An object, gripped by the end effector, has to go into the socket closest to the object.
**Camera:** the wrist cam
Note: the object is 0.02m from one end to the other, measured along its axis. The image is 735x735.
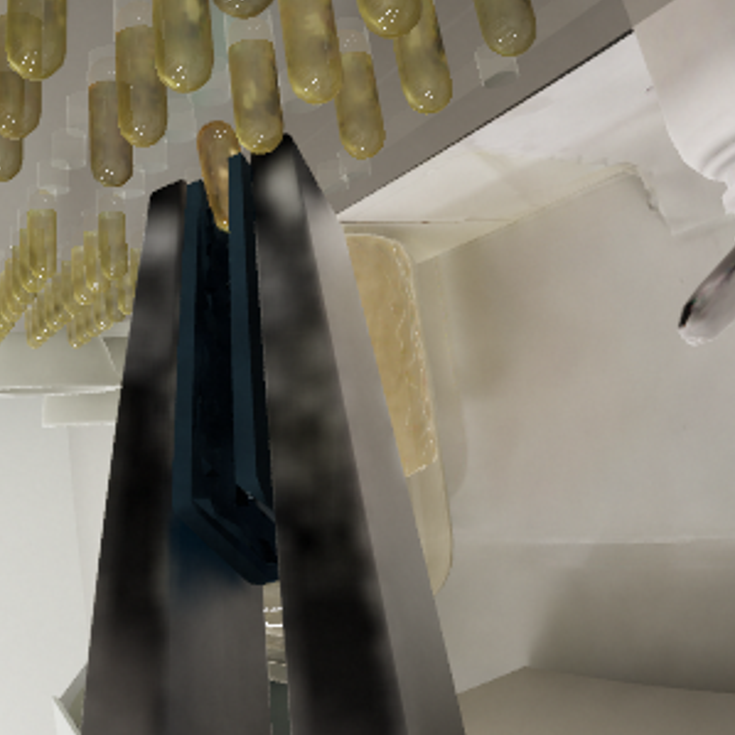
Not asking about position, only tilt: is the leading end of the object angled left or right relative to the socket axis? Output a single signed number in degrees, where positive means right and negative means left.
-6

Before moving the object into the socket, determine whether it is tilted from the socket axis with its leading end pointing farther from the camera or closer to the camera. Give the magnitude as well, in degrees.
Farther, 23°

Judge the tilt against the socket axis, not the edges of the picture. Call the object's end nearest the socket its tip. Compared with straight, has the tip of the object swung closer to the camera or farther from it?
farther

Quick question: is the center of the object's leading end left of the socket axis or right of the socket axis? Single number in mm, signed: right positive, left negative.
0

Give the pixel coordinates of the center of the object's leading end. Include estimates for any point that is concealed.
(213, 126)

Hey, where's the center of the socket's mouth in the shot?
(209, 97)

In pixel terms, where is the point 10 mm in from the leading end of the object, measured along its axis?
(225, 176)

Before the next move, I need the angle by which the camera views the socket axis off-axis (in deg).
66°

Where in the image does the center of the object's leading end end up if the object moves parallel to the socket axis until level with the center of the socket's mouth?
(211, 102)
